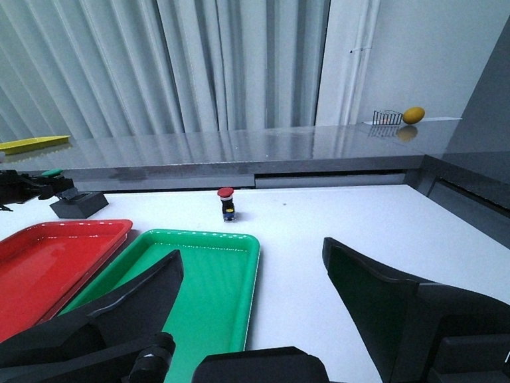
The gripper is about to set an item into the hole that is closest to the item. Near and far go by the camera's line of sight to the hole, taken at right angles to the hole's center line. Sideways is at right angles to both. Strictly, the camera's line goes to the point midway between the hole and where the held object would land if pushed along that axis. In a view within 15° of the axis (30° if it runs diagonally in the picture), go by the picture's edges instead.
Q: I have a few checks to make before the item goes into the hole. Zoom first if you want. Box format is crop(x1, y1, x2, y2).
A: crop(20, 140, 120, 240)
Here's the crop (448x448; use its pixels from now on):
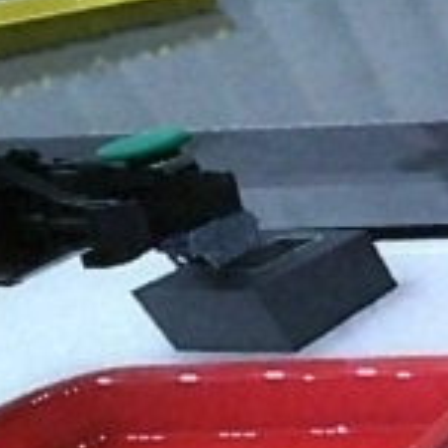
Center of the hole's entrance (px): [268, 253]
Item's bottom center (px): [222, 254]
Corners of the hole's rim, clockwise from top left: [214, 270], [279, 237], [319, 237], [257, 270]
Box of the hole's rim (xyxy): [214, 237, 319, 270]
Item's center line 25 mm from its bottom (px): [196, 218]
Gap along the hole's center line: 6.7 mm
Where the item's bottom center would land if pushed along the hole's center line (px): [229, 263]
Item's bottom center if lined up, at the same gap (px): [262, 243]
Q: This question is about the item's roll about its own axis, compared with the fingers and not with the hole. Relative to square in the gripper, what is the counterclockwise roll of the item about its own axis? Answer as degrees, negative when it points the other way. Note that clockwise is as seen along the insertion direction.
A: 6
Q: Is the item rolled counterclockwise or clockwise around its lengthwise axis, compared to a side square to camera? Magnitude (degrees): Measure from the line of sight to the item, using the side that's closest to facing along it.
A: 33° counterclockwise
